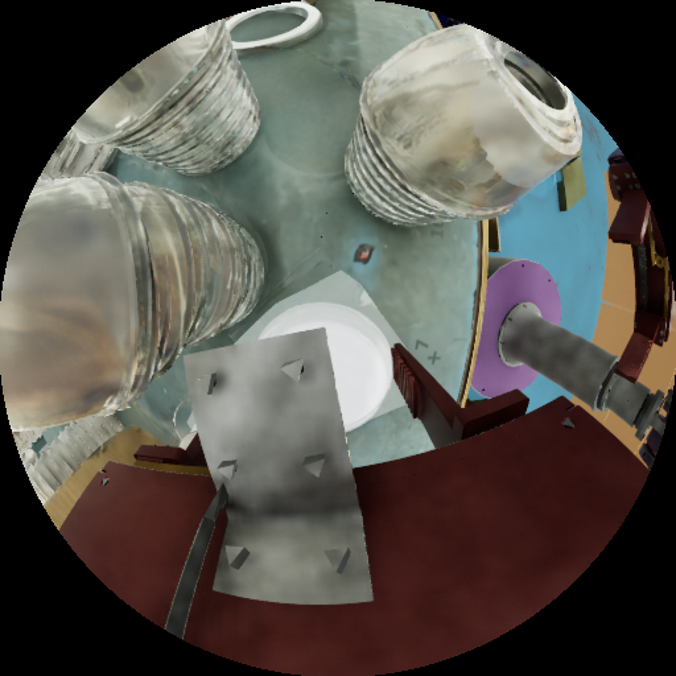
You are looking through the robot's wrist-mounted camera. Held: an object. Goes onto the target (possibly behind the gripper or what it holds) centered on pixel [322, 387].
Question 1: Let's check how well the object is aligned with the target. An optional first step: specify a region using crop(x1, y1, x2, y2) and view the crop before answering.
crop(170, 230, 440, 500)
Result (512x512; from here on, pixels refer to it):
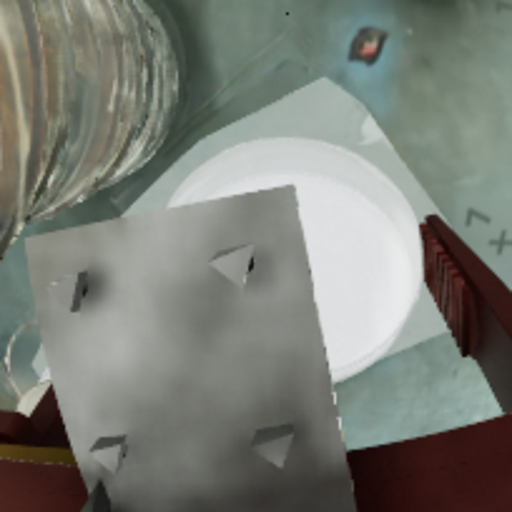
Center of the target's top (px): [289, 297]
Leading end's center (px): [289, 272]
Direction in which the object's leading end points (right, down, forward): [-0.05, -0.35, 0.93]
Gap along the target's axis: 7 mm
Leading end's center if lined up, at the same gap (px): [289, 308]
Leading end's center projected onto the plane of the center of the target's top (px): [289, 262]
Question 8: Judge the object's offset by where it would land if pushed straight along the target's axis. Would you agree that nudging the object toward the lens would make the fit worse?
Yes
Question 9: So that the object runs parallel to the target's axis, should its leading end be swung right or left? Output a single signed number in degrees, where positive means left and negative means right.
-0.6
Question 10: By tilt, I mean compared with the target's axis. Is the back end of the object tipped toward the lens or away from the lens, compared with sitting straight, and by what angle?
Away from the lens, 1.7°
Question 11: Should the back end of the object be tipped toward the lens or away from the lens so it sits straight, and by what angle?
Toward the lens, 1.7°
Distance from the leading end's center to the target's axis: 13 mm
